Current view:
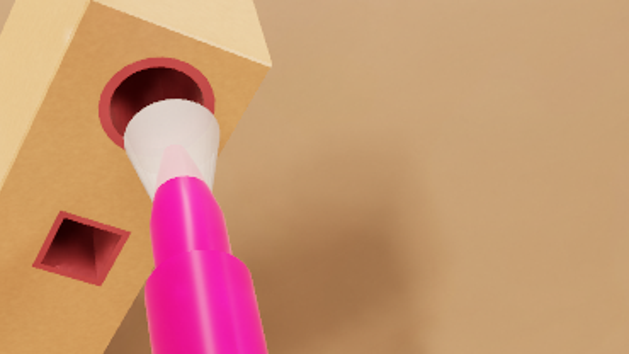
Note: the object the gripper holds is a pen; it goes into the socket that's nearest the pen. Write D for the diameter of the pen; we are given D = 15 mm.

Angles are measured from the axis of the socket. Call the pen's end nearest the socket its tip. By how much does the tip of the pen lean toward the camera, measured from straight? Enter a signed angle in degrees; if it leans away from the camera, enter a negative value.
4°
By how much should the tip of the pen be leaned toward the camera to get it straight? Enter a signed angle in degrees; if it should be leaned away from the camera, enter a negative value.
-4°
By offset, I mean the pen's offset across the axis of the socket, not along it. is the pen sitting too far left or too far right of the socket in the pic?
too far right
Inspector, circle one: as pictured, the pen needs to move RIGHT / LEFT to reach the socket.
Left
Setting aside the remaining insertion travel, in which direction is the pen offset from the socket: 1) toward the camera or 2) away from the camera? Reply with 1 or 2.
1
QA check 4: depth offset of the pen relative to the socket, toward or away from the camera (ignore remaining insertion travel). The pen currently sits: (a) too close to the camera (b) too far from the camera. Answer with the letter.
a
